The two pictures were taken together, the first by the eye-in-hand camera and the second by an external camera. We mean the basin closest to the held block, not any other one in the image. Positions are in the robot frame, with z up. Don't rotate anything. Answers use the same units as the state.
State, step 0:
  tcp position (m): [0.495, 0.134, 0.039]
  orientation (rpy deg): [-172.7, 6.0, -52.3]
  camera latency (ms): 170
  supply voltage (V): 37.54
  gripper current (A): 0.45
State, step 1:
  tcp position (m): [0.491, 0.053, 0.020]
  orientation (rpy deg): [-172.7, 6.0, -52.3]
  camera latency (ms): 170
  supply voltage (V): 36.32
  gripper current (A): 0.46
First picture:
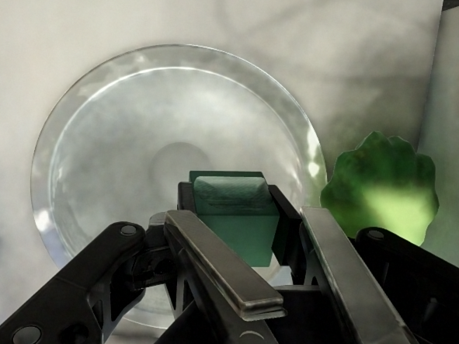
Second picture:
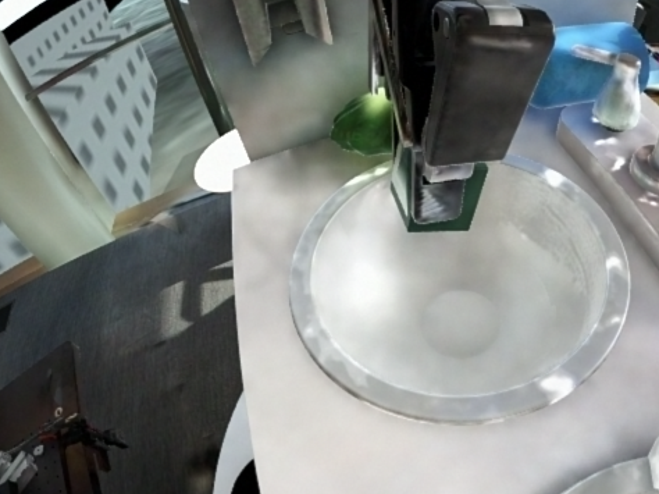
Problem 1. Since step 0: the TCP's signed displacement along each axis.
[-0.004, -0.081, -0.019]
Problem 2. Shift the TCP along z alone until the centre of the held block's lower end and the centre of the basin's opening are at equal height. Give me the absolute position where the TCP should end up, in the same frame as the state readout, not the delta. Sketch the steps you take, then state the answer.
Now at [0.491, 0.053, 0.020]
Move by [0.000, 0.000, -0.007]
x: 0.491 + 0.000 = 0.491
y: 0.053 + 0.000 = 0.053
z: 0.020 - 0.007 = 0.013
=> [0.491, 0.053, 0.013]
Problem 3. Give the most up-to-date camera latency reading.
170 ms
